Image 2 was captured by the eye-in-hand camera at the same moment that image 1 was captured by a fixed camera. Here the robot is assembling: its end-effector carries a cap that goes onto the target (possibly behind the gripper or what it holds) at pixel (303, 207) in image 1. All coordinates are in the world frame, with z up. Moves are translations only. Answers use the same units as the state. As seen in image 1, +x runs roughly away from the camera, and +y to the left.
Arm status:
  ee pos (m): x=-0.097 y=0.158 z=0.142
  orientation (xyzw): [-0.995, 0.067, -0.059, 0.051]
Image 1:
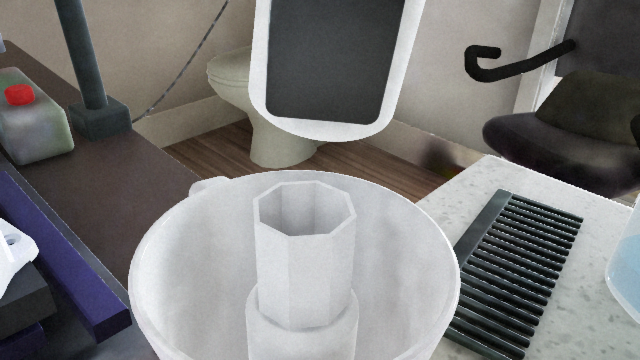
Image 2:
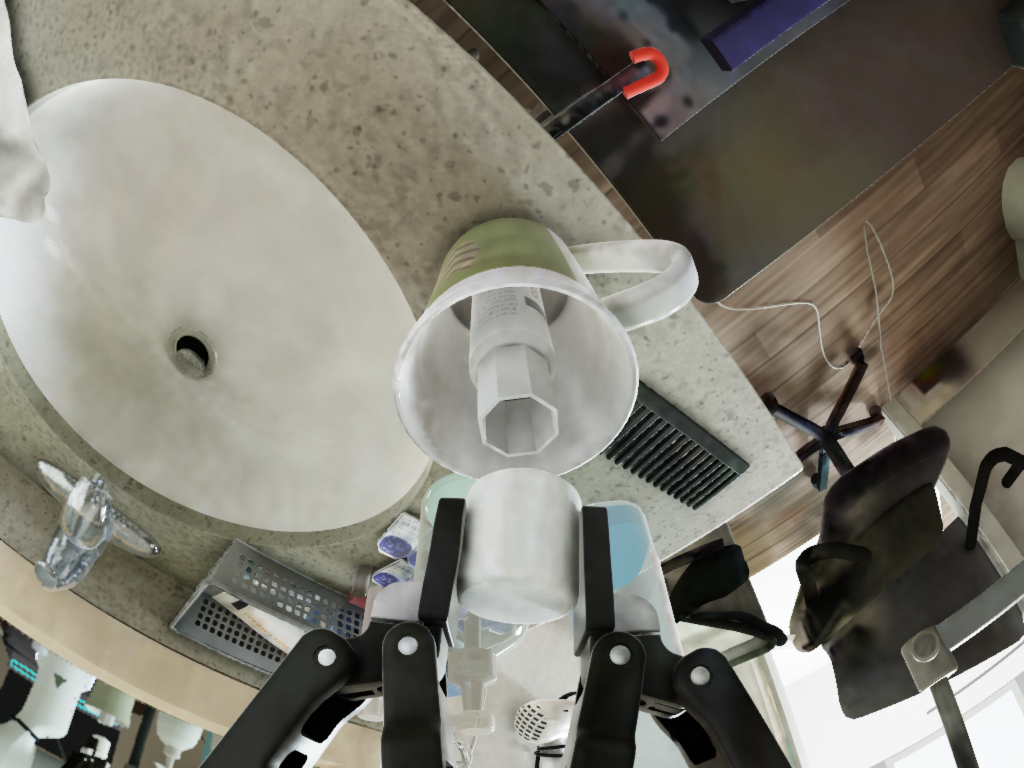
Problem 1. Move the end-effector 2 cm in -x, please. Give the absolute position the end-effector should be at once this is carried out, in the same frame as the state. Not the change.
x=-0.117 y=0.158 z=0.142
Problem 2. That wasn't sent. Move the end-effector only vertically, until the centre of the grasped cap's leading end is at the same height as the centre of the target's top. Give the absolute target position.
x=-0.097 y=0.158 z=0.112
